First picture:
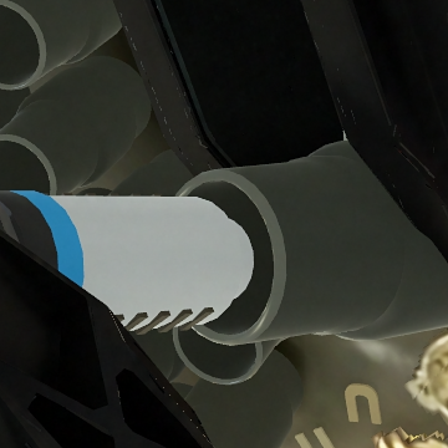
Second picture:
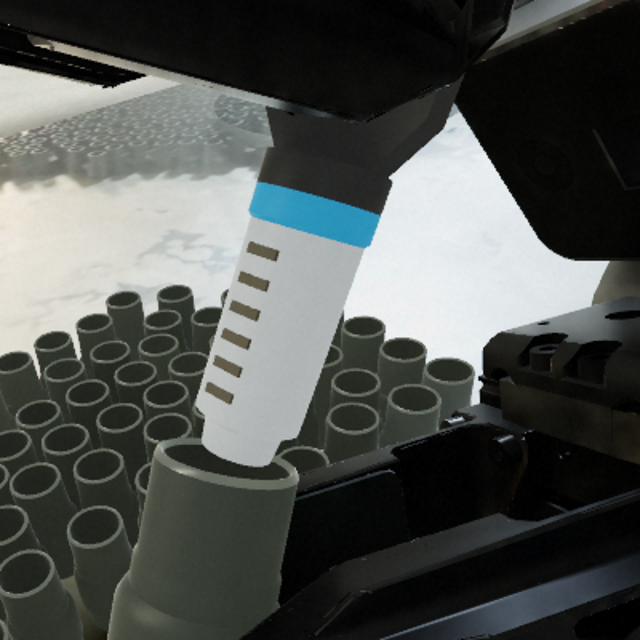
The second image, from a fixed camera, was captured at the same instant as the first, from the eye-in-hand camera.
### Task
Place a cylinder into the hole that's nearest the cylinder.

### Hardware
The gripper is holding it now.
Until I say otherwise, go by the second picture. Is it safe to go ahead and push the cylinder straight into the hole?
Not yet. Tilt the cylinder's rear end 6.9° to the left and 6.3° away from the viewer, pivoting on its leading end. Shift the cylinder 2 mm away from the viewer. Then guide it straight in.
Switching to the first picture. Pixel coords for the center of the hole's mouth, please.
[216, 258]
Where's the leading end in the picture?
[219, 259]
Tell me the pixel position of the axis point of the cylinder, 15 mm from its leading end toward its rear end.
[132, 263]
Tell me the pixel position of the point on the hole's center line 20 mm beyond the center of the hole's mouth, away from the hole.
[82, 275]
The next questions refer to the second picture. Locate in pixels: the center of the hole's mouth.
[227, 457]
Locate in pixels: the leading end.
[236, 450]
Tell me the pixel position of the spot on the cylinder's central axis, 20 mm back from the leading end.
[281, 310]
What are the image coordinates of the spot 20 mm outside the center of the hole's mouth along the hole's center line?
[252, 318]
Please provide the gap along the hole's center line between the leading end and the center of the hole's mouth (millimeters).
2
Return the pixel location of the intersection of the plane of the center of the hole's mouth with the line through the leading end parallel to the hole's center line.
[233, 463]
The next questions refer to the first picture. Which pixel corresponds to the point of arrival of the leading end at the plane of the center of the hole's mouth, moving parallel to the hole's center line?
[231, 257]
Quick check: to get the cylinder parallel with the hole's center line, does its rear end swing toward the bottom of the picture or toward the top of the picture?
Down
